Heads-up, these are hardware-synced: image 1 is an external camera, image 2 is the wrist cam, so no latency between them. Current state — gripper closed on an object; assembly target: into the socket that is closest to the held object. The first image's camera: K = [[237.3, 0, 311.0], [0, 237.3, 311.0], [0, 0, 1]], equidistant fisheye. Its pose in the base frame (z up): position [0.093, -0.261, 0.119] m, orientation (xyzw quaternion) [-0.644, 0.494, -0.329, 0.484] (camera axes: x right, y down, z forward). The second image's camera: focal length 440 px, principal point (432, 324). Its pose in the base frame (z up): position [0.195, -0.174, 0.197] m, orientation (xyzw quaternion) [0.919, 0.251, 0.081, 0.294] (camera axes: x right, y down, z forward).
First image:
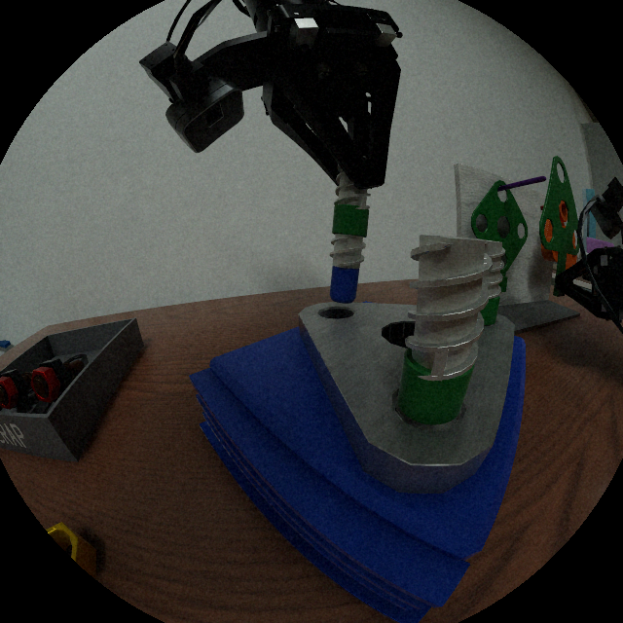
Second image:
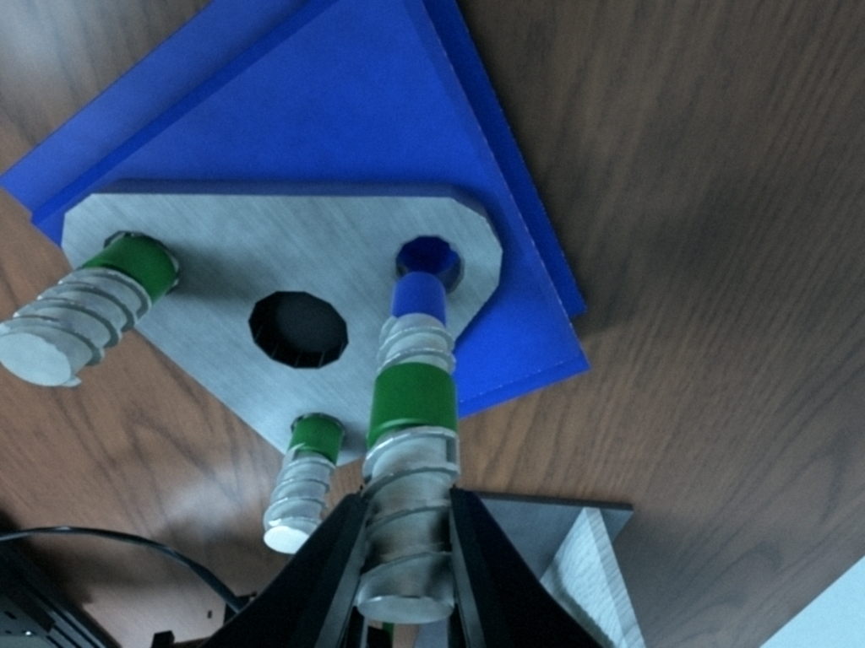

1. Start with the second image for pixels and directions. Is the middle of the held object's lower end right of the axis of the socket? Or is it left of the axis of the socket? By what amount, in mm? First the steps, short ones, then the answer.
Leading end at (419, 287), socket at (428, 268)
Gap along the axis ≈ 7.7 mm
Pushed straight in, it lands at (420, 275)
Its miss has a component of 7.8 px left
Scale that way ≈ 3.13 px/mm
Offset = 7.8 / 3.13 = 2.5 mm
Final answer: 2.5 mm left
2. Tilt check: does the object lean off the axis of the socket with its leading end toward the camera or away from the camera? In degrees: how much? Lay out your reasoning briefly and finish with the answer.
Leading end at (419, 287)
50 mm back along its center line: (413, 427)
If it were straight, that would be at (414, 407)
The difference has a component of 21.8 px away from the camera
At about 3.14 px/mm, that's 21.8 / 3.14 = 6.9 mm
Its tail end leans asin(6.9 / 50) = 8° that way, so its leading end points toward the camera
Final answer: 8 degrees toward
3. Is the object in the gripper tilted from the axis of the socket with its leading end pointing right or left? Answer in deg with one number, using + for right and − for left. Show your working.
Leading end at (419, 287)
50 mm back along its center line: (413, 427)
If it were straight, that would be at (414, 407)
The difference has a component of 0.3 px left
At about 4.56 px/mm, that's 0.3 / 4.56 = 0.1 mm
Its tail end leans asin(0.1 / 50) = 0° that way
Final answer: 0
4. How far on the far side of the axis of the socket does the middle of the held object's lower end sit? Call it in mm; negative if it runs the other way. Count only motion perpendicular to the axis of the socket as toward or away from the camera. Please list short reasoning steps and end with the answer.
The second image: leading end at (419, 287), socket at (428, 268)
The first image: leading end at (342, 300), socket at (336, 312)
Let g be the gap along the axis, d the offset away from the second image's camera, and s the offset to the right in the second image
s ≈ -2.5 mm
In the second image it looks 6.0 mm out along the axis: 0.47 g + 0.88 d + 0.02 s = 6.0
In the first image it looks 6.7 mm out along the axis: 0.95 g + 0.09 d + 0.31 s = 6.7
Solving: g = 7.6 mm, d = 2.8 mm
Final answer: 2.8
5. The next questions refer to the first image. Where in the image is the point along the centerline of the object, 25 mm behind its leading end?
(346, 258)
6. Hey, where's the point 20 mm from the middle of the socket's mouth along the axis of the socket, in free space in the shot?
(336, 280)
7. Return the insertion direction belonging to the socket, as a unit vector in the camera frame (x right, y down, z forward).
[0.05, 0.95, 0.32]
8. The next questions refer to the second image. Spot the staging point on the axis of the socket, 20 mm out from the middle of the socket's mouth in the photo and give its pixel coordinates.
(427, 302)
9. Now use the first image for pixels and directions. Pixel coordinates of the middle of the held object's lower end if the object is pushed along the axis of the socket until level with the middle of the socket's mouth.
(342, 312)
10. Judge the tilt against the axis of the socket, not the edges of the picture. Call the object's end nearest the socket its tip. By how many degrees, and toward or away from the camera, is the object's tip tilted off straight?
2 degrees, toward the camera.
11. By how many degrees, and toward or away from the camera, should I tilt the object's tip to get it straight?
2 degrees, away from the camera.
